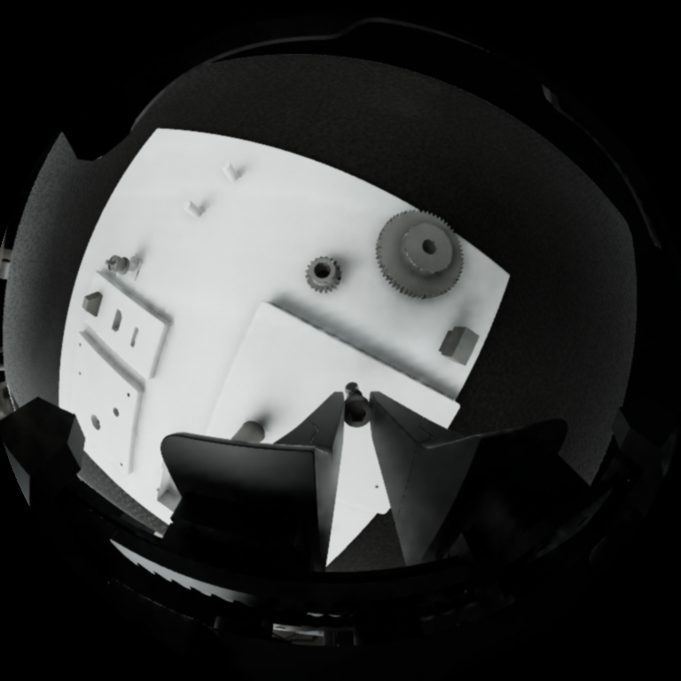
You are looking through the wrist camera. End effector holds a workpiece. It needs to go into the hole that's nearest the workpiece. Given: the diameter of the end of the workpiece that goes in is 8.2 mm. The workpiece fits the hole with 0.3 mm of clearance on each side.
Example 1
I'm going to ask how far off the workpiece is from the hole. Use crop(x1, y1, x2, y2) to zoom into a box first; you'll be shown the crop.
crop(290, 350, 390, 450)
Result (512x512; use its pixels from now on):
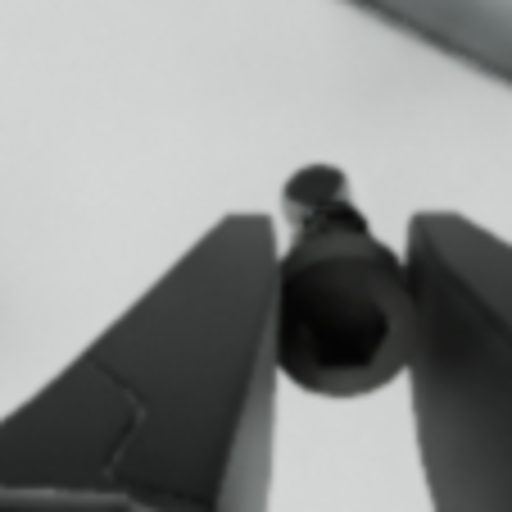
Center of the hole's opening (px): [319, 201]
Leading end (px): [330, 236]
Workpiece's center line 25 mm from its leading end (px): [342, 316]
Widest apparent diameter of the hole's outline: 75 px
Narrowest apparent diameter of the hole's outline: 71 px
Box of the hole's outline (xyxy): [282, 164, 356, 236]
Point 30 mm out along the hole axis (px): [344, 283]
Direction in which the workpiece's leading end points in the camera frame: [0.02, -0.05, 1.00]
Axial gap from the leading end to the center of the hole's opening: 20 mm
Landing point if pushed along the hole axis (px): [315, 186]
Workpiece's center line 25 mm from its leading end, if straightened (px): [356, 322]
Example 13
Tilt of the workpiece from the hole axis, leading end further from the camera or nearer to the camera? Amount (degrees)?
Further, 2 degrees
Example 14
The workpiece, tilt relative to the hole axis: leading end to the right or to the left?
Right
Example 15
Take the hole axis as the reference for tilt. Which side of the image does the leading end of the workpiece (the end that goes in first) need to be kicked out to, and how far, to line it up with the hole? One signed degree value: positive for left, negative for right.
2°
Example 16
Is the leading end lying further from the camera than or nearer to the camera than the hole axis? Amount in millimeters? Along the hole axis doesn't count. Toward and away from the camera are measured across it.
Nearer, 2 mm
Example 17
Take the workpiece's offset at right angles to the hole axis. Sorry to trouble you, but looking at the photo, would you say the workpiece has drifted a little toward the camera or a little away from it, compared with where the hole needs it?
toward
